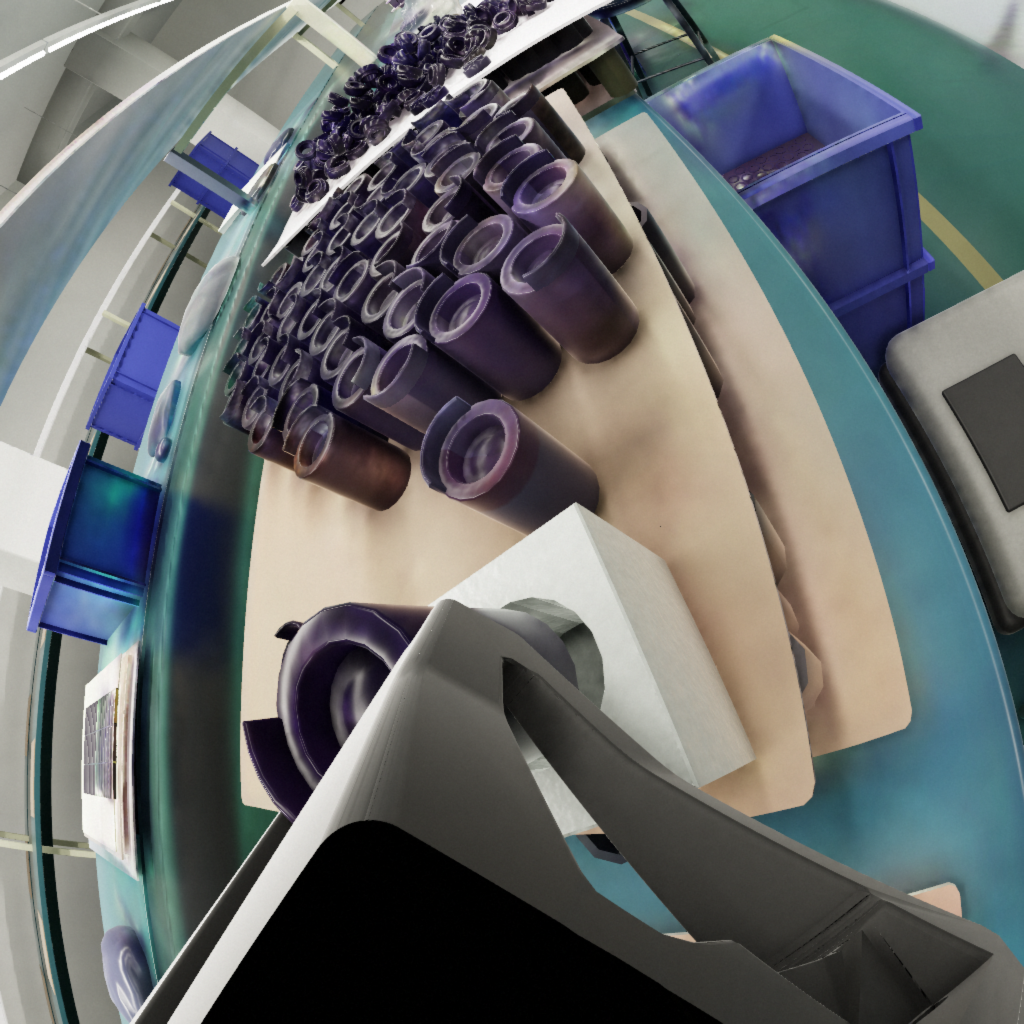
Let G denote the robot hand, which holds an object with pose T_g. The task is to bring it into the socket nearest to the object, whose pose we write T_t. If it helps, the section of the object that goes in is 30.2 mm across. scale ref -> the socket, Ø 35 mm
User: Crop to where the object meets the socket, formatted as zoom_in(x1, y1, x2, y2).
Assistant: zoom_in(60, 350, 650, 940)
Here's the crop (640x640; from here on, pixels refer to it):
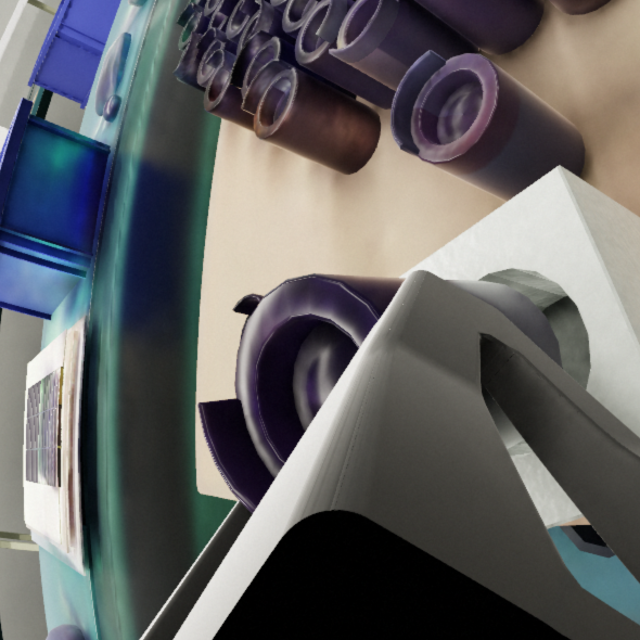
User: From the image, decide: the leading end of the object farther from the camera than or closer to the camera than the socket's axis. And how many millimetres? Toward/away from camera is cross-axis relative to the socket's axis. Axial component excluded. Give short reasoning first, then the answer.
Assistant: Leading end at [483, 365], socket at [504, 362]
Gap along the axis ≈ 3.8 mm
Pushed straight in, it lands at [495, 366]
Its miss has a component of 7.7 px farther from the camera
Scale that way ≈ 4.42 px/mm
Offset = 7.7 / 4.42 = 1.7 mm
Final answer: 1.7 mm farther
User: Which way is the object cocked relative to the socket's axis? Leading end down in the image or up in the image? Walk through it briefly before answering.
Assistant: Leading end at [483, 365]
30 mm back along its center line: [378, 388]
If it were straight, that would be at [353, 349]
The difference has a component of 34.7 px down in the image
At about 7.12 px/mm, that's 34.7 / 7.12 = 4.9 mm
Its tail end leans asin(4.9 / 30) = 9° that way, so its leading end points up in the image
Final answer: up
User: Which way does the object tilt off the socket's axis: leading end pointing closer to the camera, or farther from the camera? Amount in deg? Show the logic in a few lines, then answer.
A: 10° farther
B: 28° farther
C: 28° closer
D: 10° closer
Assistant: Leading end at [483, 365]
30 mm back along its center line: [378, 388]
If it were straight, that would be at [353, 349]
The difference has a component of 25.5 px closer to the camera
At about 4.76 px/mm, that's 25.5 / 4.76 = 5.4 mm
Its tail end leans asin(5.4 / 30) = 10° that way, so its leading end points farther from the camera
Final answer: A
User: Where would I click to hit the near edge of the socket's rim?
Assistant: [590, 369]
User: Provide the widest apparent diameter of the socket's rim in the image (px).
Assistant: 189
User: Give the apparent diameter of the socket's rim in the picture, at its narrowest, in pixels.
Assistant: 156
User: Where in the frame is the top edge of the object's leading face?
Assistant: [485, 280]
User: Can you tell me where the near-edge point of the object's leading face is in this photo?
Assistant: [564, 370]
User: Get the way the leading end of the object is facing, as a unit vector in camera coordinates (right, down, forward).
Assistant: [0.46, 0.17, 0.87]
